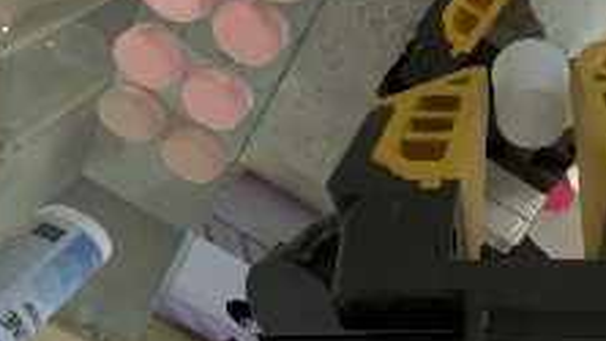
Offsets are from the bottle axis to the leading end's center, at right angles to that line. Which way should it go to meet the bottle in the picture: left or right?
Right

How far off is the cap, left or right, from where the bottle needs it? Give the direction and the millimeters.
7.3 mm left

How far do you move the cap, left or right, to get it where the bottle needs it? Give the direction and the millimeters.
7.3 mm right

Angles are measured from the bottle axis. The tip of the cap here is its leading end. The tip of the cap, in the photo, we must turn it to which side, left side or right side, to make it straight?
right

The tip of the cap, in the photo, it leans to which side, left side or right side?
left

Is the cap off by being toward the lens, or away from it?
Away from the lens, 4.0 mm.

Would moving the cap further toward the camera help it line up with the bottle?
Yes

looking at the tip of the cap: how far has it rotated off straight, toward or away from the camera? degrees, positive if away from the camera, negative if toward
+9°

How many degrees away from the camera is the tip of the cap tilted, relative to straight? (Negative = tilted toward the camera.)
9°
